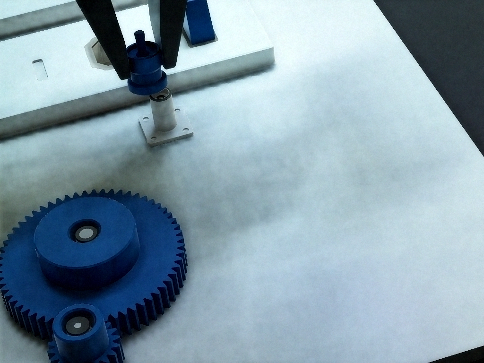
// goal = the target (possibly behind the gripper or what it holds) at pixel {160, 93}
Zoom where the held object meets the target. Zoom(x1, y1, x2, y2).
zoom(100, 20, 200, 120)
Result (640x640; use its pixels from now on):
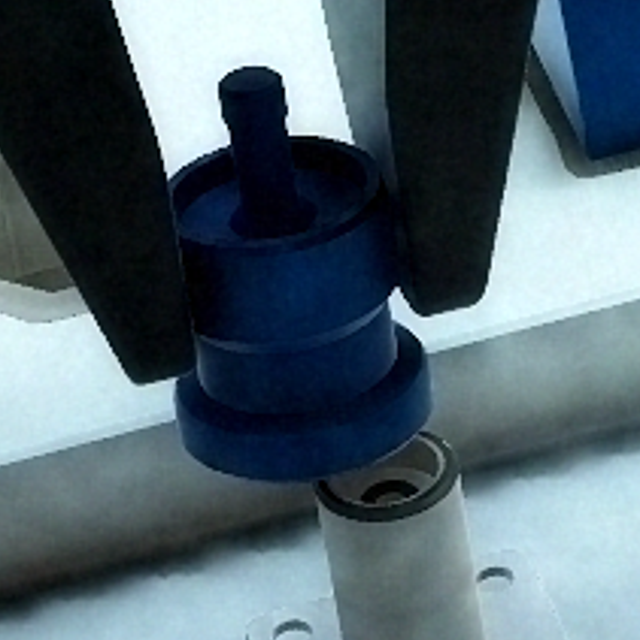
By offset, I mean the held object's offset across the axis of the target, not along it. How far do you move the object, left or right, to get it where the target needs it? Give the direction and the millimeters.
4 mm right
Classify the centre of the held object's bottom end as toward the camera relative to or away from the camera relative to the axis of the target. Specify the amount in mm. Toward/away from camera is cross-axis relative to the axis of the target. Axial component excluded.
Away, 3 mm
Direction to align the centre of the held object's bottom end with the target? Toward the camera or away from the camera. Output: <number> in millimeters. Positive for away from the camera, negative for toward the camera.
-3
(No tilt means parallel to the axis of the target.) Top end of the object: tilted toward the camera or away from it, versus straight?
Away
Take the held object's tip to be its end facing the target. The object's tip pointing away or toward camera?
toward
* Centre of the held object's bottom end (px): x=308, y=420
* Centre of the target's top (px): x=384, y=468
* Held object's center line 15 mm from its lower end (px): x=268, y=193
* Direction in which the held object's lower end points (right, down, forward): [0.11, 0.81, 0.57]
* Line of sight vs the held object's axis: 60°
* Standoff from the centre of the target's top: 2 mm
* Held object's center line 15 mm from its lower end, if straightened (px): x=270, y=211
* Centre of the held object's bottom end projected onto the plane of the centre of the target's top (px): x=313, y=451
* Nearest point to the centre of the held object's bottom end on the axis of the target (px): x=379, y=437
